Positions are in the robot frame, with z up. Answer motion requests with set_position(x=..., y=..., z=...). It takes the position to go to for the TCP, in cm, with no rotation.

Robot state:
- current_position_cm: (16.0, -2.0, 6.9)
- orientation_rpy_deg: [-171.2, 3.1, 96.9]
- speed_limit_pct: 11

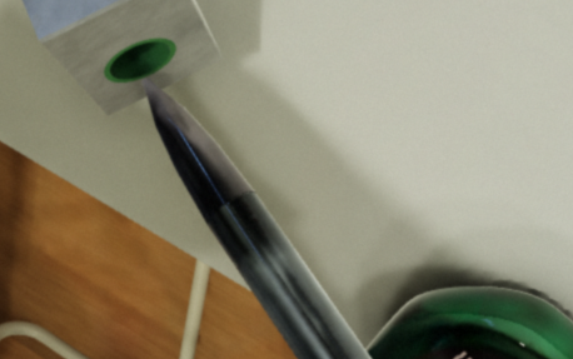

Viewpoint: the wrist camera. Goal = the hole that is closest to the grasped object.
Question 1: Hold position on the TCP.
set_position(x=16.0, y=-2.0, z=6.9)
